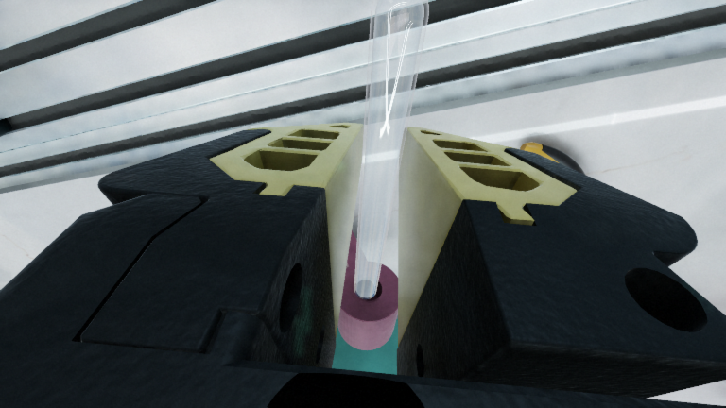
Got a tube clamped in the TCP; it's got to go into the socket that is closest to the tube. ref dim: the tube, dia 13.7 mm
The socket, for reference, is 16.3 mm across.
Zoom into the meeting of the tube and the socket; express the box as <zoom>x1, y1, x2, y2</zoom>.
<zoom>310, 230, 410, 330</zoom>
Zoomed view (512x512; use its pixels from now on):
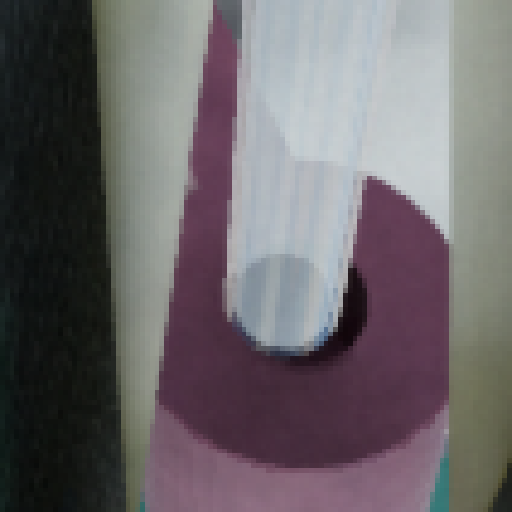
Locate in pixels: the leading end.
(283, 300)
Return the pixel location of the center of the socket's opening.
(301, 299)
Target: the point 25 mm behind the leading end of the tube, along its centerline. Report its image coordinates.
(296, 195)
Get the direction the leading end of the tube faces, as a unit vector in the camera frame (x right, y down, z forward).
[-0.05, 0.67, 0.74]
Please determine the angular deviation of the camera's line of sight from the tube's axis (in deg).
25
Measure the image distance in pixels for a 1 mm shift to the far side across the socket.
7.6
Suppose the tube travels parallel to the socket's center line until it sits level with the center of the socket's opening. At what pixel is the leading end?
(282, 309)
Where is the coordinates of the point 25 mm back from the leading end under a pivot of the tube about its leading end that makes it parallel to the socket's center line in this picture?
(292, 177)
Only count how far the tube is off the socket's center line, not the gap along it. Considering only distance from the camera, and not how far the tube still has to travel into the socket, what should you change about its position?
Move it farther from the camera
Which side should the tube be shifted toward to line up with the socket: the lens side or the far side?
the far side
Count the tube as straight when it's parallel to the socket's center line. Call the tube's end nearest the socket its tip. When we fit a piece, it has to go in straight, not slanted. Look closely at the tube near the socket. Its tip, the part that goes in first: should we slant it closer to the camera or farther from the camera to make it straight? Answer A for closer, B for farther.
A
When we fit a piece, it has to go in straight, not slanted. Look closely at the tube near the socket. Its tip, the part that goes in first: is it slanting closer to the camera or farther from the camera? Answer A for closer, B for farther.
B
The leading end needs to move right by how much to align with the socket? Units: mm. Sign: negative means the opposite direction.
2.1
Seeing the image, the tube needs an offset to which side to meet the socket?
The right
